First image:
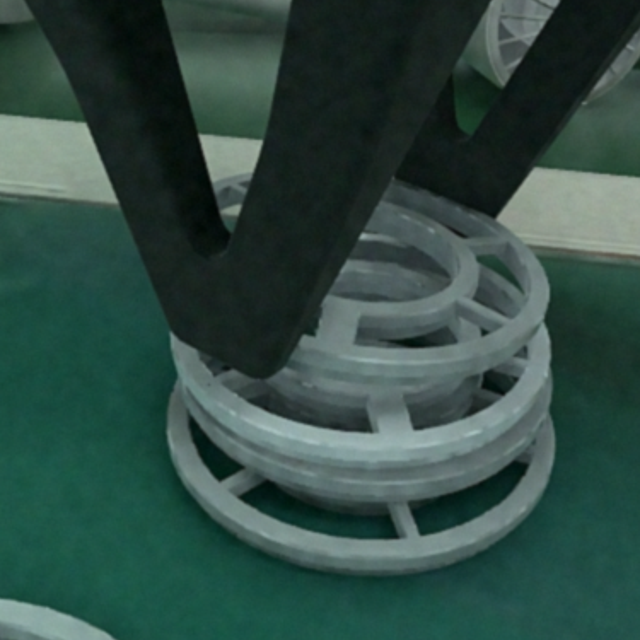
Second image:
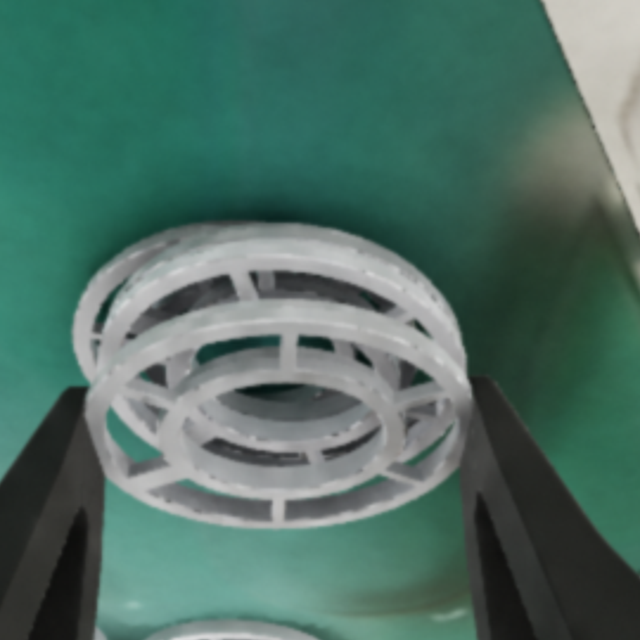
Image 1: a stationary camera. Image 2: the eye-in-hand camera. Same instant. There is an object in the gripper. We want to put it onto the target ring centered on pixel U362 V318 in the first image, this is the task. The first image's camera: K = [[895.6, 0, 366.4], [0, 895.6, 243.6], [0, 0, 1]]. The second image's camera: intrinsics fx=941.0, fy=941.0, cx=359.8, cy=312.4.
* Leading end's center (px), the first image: (353, 275)
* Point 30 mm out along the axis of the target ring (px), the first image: (381, 115)
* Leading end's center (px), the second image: (283, 414)
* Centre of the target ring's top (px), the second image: (283, 389)
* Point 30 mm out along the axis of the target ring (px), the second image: (269, 585)
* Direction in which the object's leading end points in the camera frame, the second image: [-0.05, -0.78, 0.62]
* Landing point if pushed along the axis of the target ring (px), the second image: (285, 379)
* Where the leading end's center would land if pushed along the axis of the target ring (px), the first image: (350, 311)
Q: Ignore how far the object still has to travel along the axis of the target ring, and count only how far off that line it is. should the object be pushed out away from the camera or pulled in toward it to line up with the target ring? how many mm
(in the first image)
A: pulled in toward the camera, 1 mm
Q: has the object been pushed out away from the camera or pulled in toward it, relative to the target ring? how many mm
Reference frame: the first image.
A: pushed out away from the camera, 1 mm
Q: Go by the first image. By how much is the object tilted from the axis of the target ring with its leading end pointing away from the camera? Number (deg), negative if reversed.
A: -1.2
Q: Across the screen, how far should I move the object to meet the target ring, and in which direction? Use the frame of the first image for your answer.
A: 2 mm to the right
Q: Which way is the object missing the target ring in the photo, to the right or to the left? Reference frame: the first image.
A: It's missing it to the left.
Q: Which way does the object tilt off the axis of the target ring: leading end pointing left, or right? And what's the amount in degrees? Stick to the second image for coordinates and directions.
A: Left, 3.5 degrees
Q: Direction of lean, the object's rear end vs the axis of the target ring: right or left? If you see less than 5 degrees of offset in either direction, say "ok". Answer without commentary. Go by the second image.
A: ok
